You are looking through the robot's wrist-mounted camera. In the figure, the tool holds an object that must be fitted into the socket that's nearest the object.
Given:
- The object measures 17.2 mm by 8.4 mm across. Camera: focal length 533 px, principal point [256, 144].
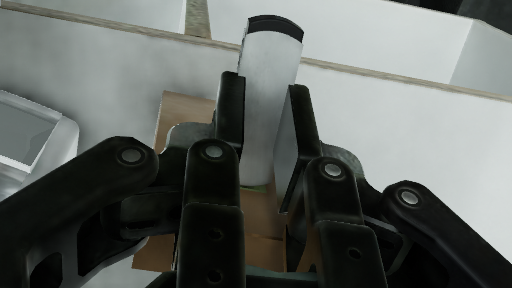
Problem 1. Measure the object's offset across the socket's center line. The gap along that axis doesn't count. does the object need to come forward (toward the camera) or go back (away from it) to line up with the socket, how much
back, 2.1 mm
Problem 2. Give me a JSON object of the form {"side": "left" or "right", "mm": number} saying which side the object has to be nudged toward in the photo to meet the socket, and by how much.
{"side": "left", "mm": 3.9}
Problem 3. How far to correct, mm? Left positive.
3.9 mm
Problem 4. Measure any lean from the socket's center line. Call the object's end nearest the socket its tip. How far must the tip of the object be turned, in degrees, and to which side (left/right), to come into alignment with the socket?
3.1 degrees, left
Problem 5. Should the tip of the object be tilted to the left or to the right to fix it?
The tip should be tilted to the left.
